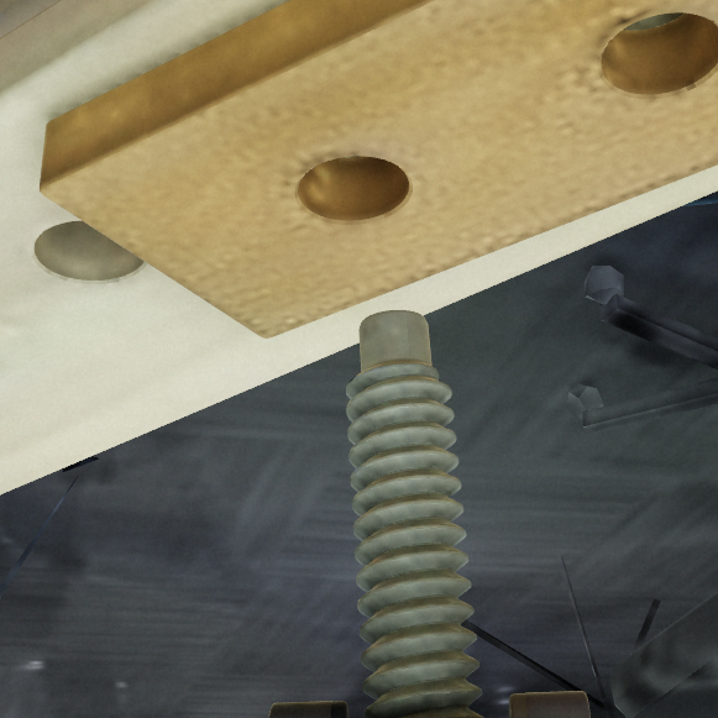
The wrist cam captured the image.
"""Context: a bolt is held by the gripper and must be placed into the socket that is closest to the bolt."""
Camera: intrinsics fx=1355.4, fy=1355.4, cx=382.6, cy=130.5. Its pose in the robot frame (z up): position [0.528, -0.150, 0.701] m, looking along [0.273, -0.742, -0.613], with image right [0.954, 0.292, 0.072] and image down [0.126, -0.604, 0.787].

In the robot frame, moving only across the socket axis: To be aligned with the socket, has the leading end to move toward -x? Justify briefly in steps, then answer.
Move to the right ≈ -3.1 mm, along [0.94, 0.33, 0.00]
Move further from the camera ≈ -5.9 mm, along [0.33, -0.94, 0.00]
x: -3.1 × 0.94 + -5.9 × 0.33 = -4.9 mm
So: Yes
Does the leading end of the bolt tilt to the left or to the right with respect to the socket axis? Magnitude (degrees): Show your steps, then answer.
Leading end at [392, 321]
30 mm back along its center line: [416, 613]
If it were straight, that would be at [417, 603]
The difference has a component of 1.9 px to the left
At about 10.66 px/mm, that's 1.9 / 10.66 = 0.2 mm
Its tail end leans asin(0.2 / 30) = 0° that way
So: 0 degrees
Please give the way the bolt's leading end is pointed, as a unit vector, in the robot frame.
[-0.03, 0.10, -0.99]
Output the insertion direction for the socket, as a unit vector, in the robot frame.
[0.00, 0.00, -1.00]
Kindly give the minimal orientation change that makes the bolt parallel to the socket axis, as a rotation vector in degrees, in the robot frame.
[-6, -2, 0]
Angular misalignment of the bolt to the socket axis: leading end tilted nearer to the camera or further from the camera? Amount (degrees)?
Nearer, 6 degrees
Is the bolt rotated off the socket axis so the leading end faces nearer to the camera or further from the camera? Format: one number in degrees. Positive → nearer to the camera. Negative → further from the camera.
6
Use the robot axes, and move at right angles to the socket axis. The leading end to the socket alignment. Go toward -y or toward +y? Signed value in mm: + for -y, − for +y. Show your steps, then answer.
Move to the right ≈ -3.1 mm, along [0.94, 0.33, 0.00]
Move further from the camera ≈ -5.9 mm, along [0.33, -0.94, 0.00]
y: -3.1 × 0.33 + -5.9 × -0.94 = 4.5 mm
So: -4.5
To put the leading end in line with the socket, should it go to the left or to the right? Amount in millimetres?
Left, 3.1 mm
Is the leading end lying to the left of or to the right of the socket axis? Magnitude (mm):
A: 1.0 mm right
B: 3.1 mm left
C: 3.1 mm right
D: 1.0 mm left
C
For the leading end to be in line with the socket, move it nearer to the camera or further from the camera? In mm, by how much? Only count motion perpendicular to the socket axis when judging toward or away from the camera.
Nearer, 5.9 mm
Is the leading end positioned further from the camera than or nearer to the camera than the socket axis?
Further
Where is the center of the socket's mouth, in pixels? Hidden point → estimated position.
[353, 191]
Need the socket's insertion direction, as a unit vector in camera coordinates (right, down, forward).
[-0.07, -0.79, 0.61]
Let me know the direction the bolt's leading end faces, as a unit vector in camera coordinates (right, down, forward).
[-0.07, -0.85, 0.53]
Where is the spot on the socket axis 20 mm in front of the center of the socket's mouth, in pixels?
[365, 354]
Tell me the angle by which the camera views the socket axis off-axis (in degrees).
55 degrees
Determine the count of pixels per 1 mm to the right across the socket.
9.2
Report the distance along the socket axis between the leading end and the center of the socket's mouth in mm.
13.2 mm
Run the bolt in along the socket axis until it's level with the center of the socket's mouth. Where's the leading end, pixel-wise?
[384, 219]
